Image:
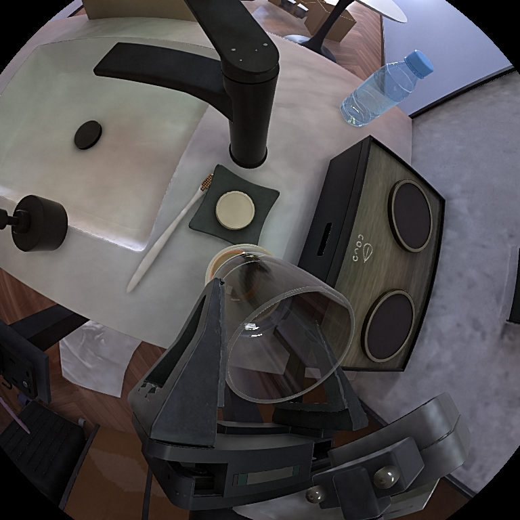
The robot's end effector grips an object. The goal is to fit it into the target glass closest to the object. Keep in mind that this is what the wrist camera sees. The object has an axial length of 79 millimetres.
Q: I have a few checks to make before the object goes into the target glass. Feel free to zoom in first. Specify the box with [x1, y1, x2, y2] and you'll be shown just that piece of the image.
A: [140, 220, 300, 380]
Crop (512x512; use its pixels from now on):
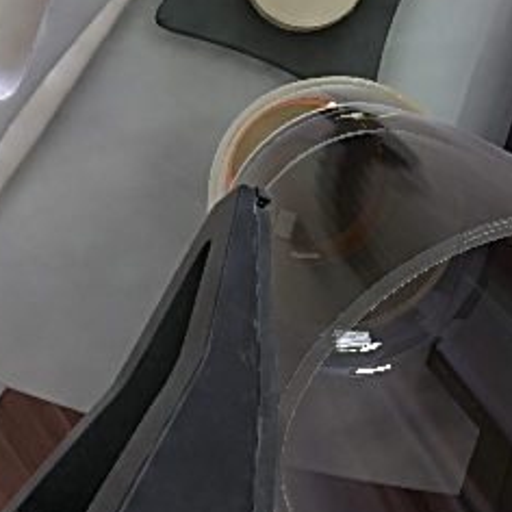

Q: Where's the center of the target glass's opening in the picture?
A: (339, 209)

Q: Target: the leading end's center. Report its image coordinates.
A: (347, 227)

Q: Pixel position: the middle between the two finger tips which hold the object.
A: (414, 281)

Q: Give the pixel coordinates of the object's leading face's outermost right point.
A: (464, 216)

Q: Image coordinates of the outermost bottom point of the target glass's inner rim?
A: (341, 327)

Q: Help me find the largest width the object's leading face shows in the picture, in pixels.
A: 256 px

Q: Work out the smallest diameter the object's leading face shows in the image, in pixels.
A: 223 px

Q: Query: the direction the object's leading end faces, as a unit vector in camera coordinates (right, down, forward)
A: [-0.34, -0.27, 0.90]

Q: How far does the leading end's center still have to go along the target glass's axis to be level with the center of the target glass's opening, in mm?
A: Unclear when looking along the axis: roughly 14 to 35 mm. A look from the side would settle it.

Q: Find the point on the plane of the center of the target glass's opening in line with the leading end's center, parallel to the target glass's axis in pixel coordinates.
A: (331, 211)

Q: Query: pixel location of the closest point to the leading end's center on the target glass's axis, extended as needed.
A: (356, 224)

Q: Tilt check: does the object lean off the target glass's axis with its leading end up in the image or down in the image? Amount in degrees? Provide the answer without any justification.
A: up, 13°

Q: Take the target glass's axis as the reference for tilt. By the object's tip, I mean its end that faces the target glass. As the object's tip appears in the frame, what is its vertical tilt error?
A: Tip tilted up

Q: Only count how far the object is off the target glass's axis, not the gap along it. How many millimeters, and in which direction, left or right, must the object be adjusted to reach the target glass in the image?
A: 2 mm, right

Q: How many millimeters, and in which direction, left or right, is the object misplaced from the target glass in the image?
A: 2 mm, left

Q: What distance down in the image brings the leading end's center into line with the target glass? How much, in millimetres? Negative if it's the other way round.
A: -1

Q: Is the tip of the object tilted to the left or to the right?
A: The tip is tilted to the left.

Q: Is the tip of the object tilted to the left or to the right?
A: The tip is tilted to the left.

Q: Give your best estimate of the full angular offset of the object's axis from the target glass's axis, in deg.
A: 15°

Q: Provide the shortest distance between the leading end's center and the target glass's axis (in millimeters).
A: 2 mm
